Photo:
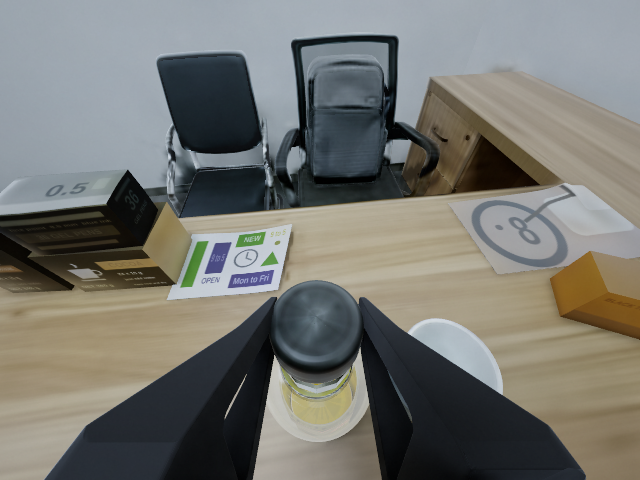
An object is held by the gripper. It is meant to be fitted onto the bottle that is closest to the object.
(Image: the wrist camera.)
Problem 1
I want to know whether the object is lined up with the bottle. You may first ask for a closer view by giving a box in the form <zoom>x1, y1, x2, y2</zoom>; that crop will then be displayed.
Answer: <zoom>250, 260, 430, 440</zoom>
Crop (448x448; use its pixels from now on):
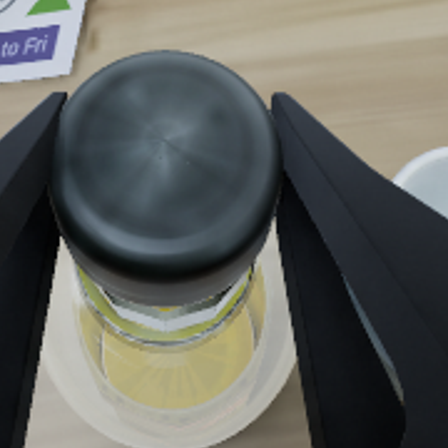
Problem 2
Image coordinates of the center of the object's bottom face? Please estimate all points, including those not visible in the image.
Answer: (165, 185)
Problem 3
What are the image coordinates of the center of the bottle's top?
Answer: (166, 211)
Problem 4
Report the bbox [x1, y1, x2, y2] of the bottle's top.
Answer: [75, 123, 260, 319]
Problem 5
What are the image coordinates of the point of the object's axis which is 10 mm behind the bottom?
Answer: (165, 161)
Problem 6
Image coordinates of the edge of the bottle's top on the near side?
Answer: (175, 320)
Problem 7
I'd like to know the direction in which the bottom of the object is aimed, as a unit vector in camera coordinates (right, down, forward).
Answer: [0.00, 0.71, 0.71]
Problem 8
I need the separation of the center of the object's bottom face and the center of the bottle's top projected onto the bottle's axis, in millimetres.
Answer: 3.6
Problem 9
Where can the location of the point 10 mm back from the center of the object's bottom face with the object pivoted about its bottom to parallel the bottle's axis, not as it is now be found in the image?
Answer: (164, 166)
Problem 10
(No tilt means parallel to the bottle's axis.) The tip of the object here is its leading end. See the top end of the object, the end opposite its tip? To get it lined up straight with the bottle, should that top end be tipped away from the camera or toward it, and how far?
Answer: Toward the camera, 5 degrees.
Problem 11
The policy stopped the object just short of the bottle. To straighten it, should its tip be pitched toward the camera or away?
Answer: Its tip should be pitched away from the camera.
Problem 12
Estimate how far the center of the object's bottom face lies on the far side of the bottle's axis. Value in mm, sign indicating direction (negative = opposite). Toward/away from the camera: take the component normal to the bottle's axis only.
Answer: 3.8
